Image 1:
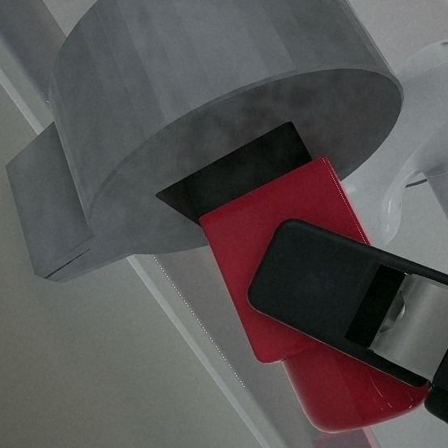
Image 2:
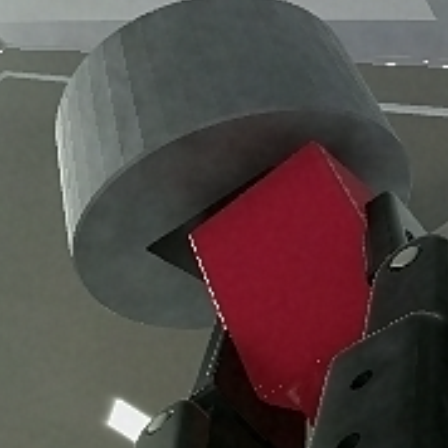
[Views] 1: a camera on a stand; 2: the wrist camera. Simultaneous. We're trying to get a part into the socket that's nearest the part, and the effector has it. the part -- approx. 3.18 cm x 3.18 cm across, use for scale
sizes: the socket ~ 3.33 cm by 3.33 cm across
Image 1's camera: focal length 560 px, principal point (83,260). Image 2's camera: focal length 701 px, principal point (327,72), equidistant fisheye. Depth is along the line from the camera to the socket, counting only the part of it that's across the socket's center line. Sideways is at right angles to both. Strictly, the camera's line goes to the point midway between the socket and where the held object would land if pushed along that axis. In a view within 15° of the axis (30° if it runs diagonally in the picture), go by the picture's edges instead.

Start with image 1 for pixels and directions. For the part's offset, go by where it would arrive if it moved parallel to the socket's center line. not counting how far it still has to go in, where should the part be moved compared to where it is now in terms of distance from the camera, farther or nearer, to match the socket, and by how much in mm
nearer, 11.2 mm

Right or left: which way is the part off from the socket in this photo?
It's off to the right.

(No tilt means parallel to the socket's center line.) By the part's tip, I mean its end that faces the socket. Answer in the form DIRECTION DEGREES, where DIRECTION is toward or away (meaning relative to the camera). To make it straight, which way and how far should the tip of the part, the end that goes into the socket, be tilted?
away 4
